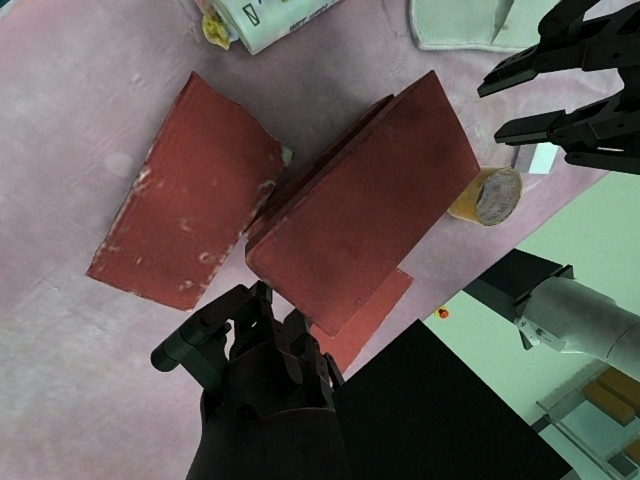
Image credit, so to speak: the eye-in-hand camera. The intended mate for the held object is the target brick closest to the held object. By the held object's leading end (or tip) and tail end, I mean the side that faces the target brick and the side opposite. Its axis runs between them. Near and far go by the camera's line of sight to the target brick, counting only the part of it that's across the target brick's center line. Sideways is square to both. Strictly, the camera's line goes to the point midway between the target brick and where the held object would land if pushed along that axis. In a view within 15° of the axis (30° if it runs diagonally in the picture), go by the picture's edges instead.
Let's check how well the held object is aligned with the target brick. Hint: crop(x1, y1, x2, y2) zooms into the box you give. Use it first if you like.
crop(180, 90, 530, 440)
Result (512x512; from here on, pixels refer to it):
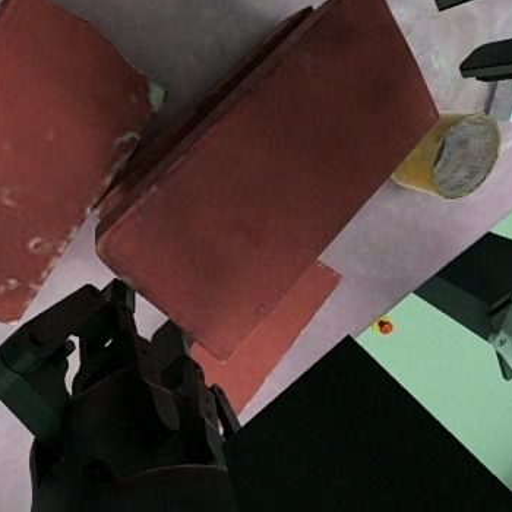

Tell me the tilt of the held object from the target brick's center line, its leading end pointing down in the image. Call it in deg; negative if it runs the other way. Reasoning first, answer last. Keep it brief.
Leading end at x=257, y=169
50 mm back along its center line: x=296, y=171
If it were straight, that would be at x=288, y=185
The difference has a component of 15.9 px up in the image
At about 1.61 px/mm, that's 15.9 / 1.61 = 9.9 mm
Its tail end leans asin(9.9 / 50) = 11° that way, so its leading end points down in the image
Answer: 11

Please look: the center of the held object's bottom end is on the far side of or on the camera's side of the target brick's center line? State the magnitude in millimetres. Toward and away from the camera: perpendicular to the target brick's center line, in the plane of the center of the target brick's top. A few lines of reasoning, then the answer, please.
Leading end at x=257, y=169, target brick at x=239, y=162
Gap along the axis ≈ 25.3 mm
Pushed straight on, it lands at x=245, y=164
Its miss has a component of 6.0 px away from the camera
Scale that way ≈ 1.07 px/mm
Offset = 6.0 / 1.07 = 5.6 mm
Answer: Far side, 5.6 mm

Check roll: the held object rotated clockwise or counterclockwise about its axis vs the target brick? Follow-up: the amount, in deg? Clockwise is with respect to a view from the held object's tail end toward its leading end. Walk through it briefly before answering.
Across its leading end, its midline runs from x=149, y=282 to x=353, y=69
Matched to the target brick, that would run from x=147, y=281 to x=354, y=71
So it's rolled about 1° counterclockwise
Answer: Counterclockwise, 1°
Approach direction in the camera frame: [-0.24, -0.34, 0.91]
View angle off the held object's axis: 29°
